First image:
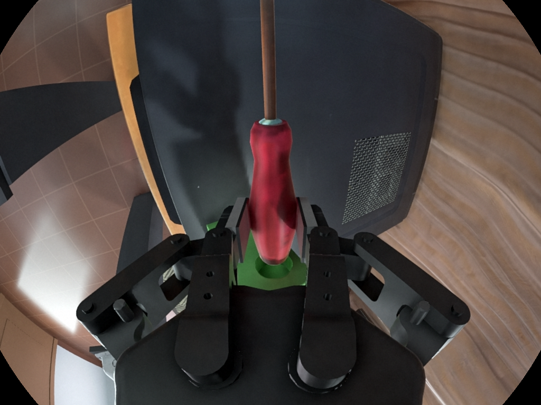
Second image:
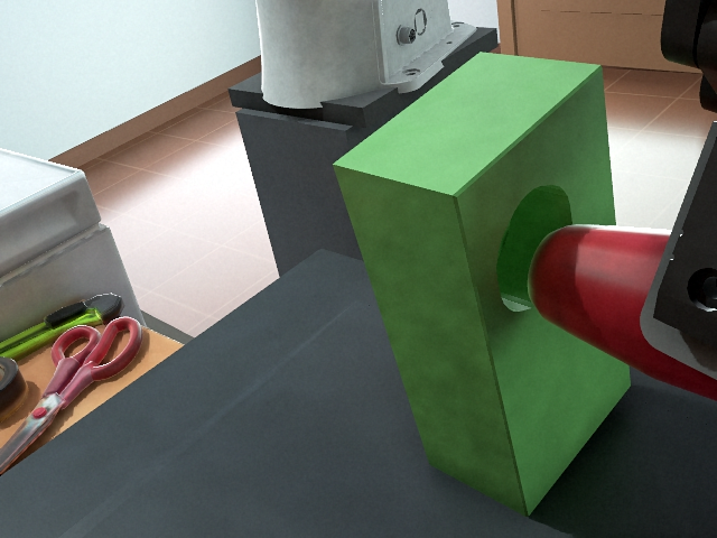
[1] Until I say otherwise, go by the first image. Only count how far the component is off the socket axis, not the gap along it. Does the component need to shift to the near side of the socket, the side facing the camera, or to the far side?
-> near
